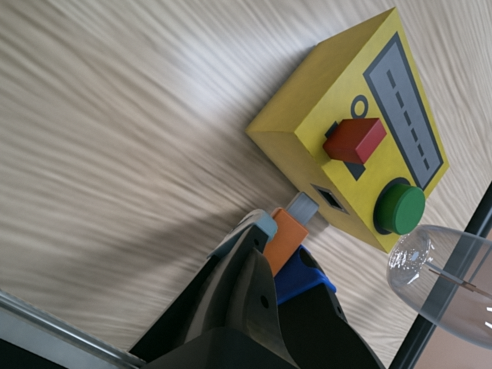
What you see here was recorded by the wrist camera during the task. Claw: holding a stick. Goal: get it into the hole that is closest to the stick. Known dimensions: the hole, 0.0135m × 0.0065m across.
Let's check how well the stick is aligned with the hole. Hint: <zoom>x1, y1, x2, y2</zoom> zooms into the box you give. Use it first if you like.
<zoom>230, 120, 380, 270</zoom>
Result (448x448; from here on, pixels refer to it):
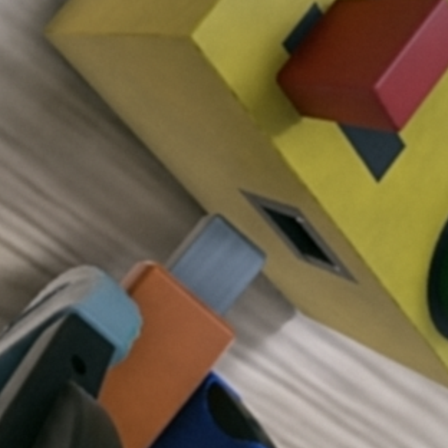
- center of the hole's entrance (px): (298, 236)
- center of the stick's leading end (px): (239, 233)
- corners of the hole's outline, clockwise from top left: (263, 207), (295, 218), (333, 264), (300, 251)
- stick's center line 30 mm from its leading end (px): (132, 364)
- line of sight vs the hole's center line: 74°
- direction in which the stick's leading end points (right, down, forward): [0.65, -0.76, 0.09]
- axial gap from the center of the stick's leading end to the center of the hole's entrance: 7.0 mm
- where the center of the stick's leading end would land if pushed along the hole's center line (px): (262, 202)
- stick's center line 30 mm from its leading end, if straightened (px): (136, 367)
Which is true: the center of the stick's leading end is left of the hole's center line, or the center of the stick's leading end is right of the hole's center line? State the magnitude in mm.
left, 8.4 mm
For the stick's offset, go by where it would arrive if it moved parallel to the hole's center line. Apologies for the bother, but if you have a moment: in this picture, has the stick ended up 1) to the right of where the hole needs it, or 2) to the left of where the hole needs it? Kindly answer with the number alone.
2
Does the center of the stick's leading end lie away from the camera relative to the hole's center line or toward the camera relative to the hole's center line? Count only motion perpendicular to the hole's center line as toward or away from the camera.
toward
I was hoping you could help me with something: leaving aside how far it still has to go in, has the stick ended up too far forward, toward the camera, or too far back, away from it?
forward
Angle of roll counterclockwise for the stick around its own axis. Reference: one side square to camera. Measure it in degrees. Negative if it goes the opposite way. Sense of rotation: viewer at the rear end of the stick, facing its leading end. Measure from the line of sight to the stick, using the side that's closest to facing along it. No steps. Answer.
-17
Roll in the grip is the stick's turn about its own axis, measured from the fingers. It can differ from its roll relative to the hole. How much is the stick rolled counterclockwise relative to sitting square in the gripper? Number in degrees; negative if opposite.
14
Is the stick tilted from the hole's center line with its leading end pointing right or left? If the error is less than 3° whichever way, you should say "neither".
neither
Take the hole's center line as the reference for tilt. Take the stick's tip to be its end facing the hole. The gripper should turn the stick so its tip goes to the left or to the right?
So the tip goes to the left.
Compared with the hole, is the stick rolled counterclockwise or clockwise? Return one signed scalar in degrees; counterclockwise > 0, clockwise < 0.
27
